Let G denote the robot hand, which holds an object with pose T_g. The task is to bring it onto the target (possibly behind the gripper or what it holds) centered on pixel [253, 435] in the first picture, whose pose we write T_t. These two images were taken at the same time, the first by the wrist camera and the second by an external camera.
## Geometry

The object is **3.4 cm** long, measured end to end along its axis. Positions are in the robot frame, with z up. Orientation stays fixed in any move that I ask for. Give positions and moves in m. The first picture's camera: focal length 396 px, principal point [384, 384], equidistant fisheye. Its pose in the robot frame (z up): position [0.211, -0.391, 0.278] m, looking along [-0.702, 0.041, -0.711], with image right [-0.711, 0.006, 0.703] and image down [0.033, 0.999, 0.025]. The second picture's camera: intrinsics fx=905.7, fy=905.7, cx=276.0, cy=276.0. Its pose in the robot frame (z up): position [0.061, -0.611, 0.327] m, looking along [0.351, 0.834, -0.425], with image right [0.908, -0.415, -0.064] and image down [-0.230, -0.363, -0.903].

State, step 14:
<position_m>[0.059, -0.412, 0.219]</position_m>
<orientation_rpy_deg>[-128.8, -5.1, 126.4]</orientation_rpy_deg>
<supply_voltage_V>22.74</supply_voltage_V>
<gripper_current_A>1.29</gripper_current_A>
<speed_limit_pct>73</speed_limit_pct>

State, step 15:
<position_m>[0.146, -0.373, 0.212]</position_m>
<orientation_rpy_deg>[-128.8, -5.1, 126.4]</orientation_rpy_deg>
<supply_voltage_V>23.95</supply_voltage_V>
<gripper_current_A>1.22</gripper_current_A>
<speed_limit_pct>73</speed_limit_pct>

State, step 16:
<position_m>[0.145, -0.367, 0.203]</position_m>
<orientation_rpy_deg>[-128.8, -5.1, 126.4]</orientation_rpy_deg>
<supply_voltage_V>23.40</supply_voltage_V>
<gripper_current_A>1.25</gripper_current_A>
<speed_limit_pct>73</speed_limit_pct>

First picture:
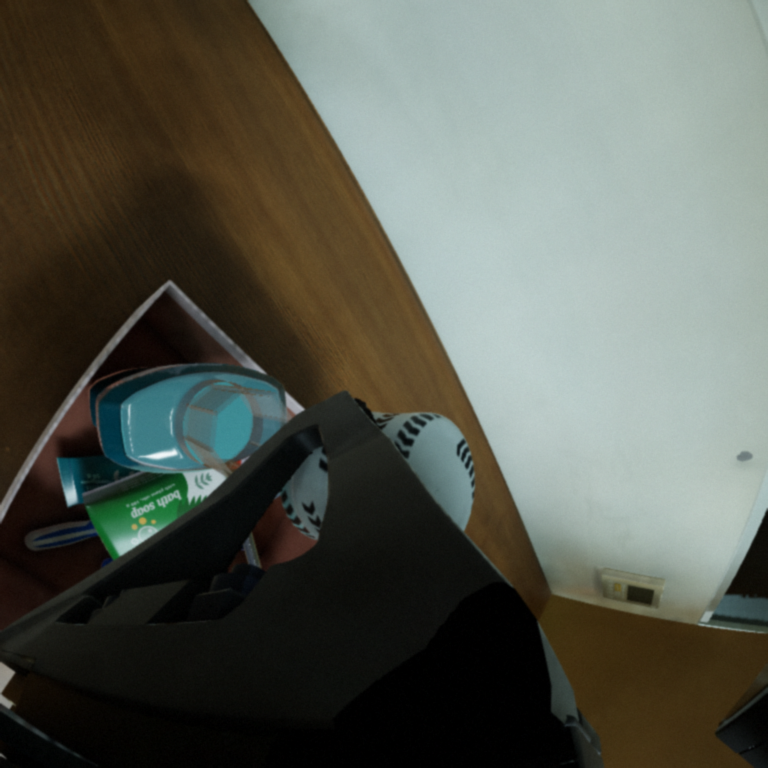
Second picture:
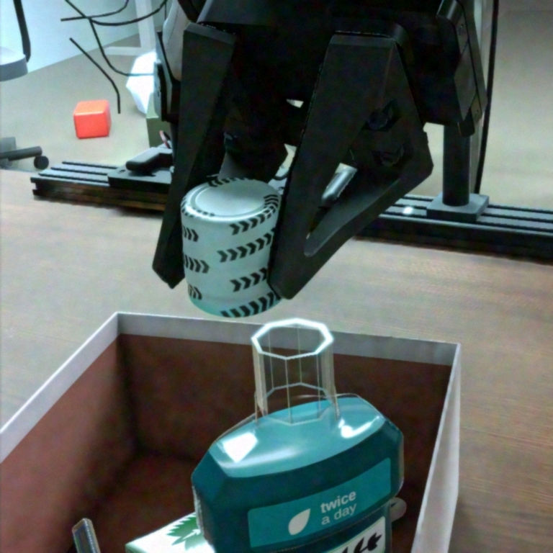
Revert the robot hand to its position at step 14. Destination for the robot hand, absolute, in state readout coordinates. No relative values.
[0.059, -0.412, 0.219]
